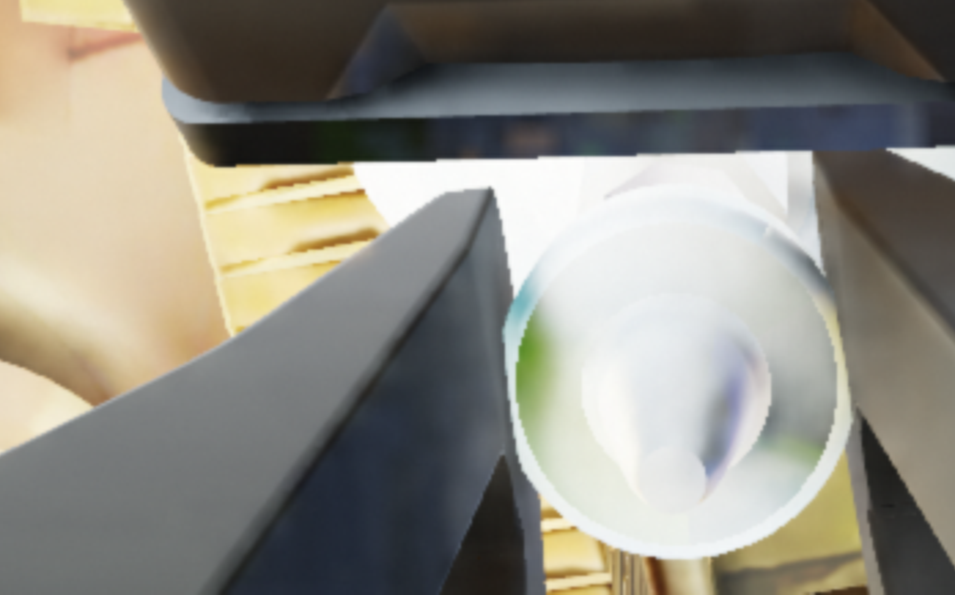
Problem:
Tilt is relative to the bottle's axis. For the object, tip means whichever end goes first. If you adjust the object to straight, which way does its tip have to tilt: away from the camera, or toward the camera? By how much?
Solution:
Toward the camera, 23 degrees
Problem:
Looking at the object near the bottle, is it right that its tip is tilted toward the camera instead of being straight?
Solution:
No
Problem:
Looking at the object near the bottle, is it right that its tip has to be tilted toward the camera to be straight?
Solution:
Yes
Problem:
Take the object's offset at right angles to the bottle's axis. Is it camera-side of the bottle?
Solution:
Yes.
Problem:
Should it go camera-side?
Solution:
No.
